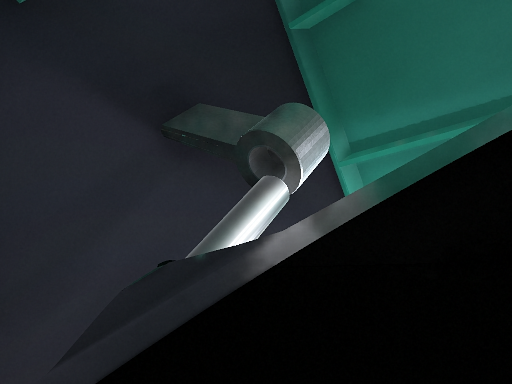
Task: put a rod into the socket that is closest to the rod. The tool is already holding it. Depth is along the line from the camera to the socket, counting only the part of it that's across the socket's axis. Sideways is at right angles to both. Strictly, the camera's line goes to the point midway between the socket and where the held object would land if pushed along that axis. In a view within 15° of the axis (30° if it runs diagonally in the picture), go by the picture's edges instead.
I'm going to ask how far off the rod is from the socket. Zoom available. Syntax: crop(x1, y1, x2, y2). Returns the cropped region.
crop(200, 120, 340, 260)
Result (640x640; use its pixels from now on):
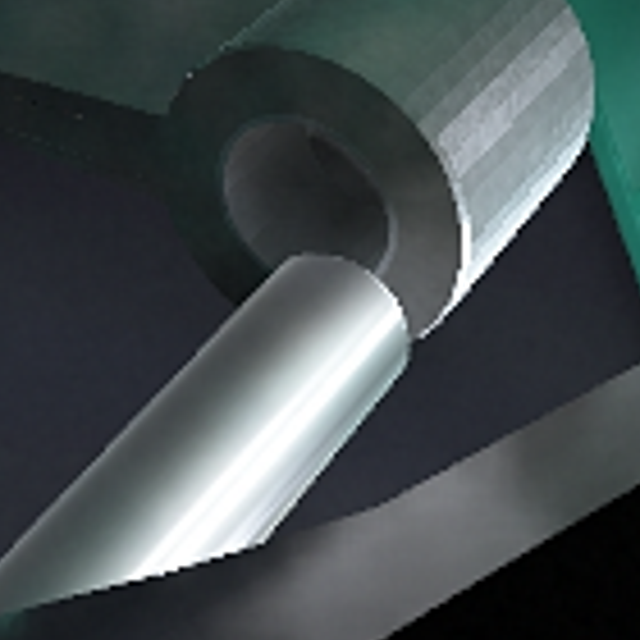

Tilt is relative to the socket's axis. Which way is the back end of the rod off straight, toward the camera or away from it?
Away from the camera, by 4.8°.

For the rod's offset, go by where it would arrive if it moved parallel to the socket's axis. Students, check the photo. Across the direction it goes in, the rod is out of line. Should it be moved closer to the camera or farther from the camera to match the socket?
Closer

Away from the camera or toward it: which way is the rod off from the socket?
away
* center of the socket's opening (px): [304, 207]
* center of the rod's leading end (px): [346, 311]
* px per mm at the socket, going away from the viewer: 12.0
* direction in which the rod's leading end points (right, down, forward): [0.53, -0.57, 0.63]
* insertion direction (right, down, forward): [0.51, -0.52, 0.69]
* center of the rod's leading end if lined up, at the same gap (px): [294, 217]
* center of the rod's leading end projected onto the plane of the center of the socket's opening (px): [355, 301]
